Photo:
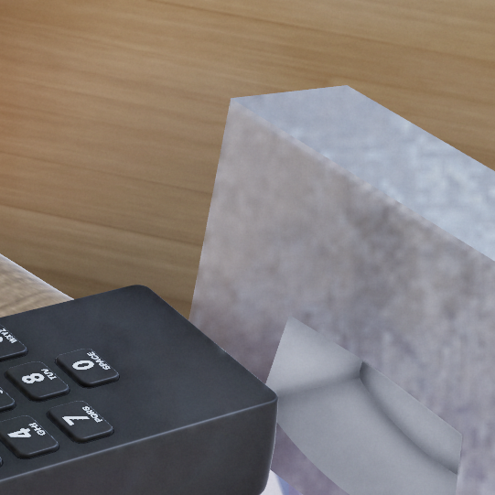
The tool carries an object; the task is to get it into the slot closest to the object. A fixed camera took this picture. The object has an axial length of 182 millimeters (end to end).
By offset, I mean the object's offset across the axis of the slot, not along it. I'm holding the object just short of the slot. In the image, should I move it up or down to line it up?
down
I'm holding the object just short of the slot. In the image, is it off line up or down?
up
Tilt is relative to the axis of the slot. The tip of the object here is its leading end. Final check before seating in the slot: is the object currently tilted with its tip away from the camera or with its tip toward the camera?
It is tilted with its tip 7° toward the camera.
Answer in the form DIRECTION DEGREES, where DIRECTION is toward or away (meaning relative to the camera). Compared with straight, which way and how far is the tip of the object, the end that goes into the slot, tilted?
toward 7
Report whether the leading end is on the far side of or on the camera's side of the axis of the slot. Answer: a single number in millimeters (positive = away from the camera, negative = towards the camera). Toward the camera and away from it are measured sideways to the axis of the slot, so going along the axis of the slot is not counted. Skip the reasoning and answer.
18.7
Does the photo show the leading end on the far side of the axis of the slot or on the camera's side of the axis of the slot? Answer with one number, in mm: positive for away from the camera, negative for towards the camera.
18.7
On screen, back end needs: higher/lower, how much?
Higher, 2°
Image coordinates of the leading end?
(209, 391)
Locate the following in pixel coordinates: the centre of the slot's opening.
(359, 430)
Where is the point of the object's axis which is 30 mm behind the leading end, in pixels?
(54, 434)
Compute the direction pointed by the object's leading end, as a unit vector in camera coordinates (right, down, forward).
[0.77, -0.19, 0.61]
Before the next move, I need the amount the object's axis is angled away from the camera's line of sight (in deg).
60°
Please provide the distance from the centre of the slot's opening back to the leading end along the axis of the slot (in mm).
14.6 mm
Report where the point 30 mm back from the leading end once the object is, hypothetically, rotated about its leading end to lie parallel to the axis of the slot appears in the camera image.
(64, 424)
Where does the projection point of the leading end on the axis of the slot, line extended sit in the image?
(294, 447)
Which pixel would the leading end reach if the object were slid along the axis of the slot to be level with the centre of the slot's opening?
(275, 377)
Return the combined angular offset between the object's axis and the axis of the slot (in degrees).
7°
